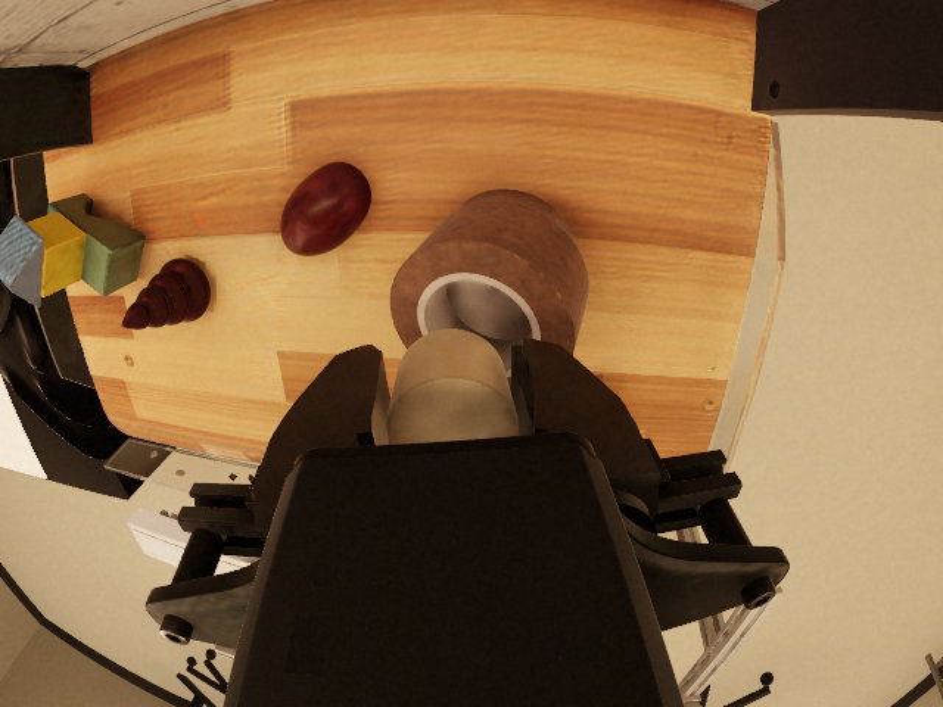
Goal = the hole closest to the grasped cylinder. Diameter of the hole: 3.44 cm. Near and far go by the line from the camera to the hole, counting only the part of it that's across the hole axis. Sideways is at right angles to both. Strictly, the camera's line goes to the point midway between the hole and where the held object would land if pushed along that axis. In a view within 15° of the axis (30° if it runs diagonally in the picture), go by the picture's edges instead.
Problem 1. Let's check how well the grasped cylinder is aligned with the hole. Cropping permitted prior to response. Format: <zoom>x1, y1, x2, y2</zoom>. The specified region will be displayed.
<zoom>320, 180, 650, 510</zoom>
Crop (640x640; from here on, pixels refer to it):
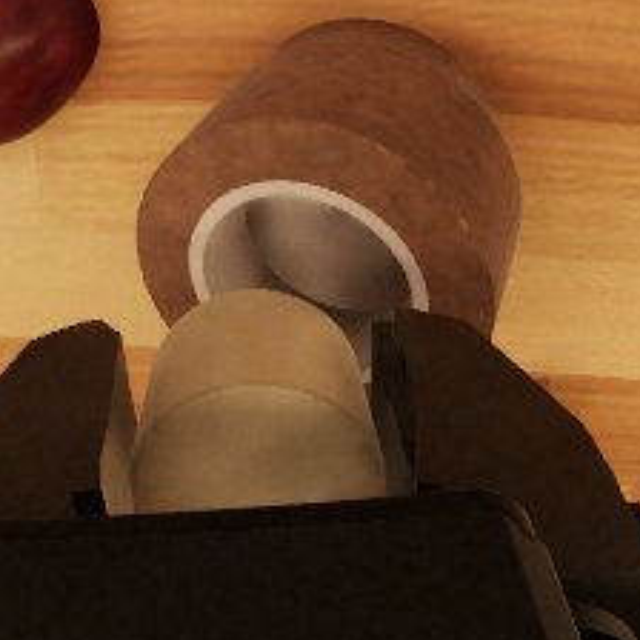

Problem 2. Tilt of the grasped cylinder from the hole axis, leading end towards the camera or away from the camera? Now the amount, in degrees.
away, 27°

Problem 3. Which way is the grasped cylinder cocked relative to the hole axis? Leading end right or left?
left

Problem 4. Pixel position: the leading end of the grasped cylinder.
[255, 385]

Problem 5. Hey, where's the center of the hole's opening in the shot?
[304, 291]

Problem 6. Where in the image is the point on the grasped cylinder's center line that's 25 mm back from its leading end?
[256, 479]

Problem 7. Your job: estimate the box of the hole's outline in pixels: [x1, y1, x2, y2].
[203, 195, 413, 375]

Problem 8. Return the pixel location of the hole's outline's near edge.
[347, 212]

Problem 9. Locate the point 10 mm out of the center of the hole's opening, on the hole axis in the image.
[282, 331]

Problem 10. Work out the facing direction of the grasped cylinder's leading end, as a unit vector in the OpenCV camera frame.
[-0.05, -0.38, 0.93]

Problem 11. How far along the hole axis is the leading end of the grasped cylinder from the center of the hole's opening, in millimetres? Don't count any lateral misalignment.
21.3 mm

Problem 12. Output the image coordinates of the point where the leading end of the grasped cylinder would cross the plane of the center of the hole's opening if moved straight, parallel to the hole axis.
[305, 294]
